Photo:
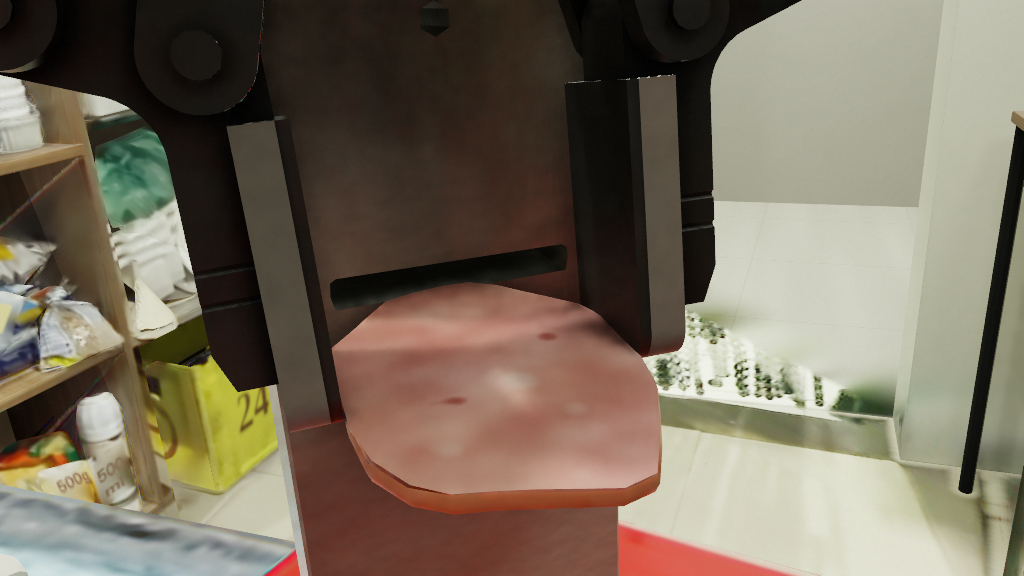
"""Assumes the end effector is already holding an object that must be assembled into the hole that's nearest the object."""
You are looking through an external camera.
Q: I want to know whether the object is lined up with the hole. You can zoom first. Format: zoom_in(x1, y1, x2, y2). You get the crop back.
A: zoom_in(100, 6, 670, 576)
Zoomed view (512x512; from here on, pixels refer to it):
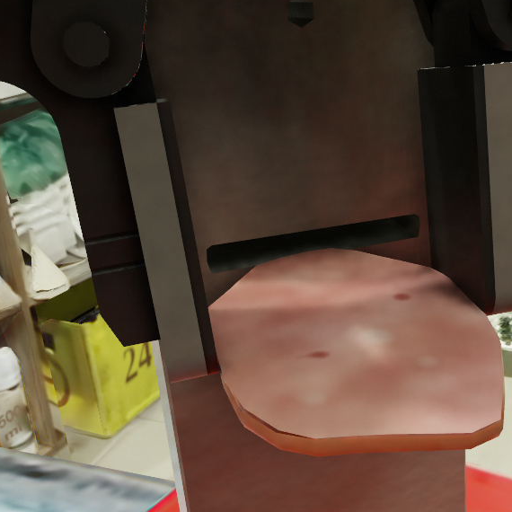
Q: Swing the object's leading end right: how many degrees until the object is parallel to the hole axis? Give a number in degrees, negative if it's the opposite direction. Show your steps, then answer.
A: Leading end at (291, 259)
50 mm back along its center line: (393, 388)
If it were straight, that would be at (394, 381)
The difference has a component of 1.1 px left
At about 7.3 px/mm, that's 1.1 / 7.3 = 0.2 mm
Its back end leans asin(0.2 / 50) = 0° that way
Answer: 0
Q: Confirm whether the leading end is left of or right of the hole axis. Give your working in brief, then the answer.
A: Leading end at (291, 259), hole at (318, 241)
Gap along the axis ≈ 2.1 mm
Pushed straight in, it lands at (288, 256)
Its miss has a component of 31.0 px left
Scale that way ≈ 5.06 px/mm
Offset = 31.0 / 5.06 = 6.1 mm
Answer: Left
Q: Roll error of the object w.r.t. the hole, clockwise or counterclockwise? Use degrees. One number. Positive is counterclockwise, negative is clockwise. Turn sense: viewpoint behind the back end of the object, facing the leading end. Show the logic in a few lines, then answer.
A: Across its leading end, its midline runs from (251, 268) to (329, 251)
Matched to the hole, that would run from (251, 266) to (329, 253)
So it's rolled about 3° counterclockwise
Answer: 3
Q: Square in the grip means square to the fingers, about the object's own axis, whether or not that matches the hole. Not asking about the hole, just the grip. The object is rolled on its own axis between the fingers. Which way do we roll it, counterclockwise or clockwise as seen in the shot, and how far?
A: Clockwise, 2°
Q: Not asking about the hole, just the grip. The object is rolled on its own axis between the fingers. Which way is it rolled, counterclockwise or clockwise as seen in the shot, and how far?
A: Counterclockwise, 2°
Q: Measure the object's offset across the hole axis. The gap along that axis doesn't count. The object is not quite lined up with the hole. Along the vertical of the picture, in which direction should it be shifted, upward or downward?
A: Upward
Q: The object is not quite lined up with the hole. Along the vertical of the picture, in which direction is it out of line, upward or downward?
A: Downward
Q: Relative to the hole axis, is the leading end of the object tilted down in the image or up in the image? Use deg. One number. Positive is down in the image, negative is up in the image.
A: -1
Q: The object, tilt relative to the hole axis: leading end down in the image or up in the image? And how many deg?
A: Up, 1°
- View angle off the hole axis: 25°
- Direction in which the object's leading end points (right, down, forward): [-0.36, -0.32, 0.88]
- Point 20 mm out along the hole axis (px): (354, 275)
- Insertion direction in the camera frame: [-0.36, -0.30, 0.88]
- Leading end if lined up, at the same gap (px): (322, 244)
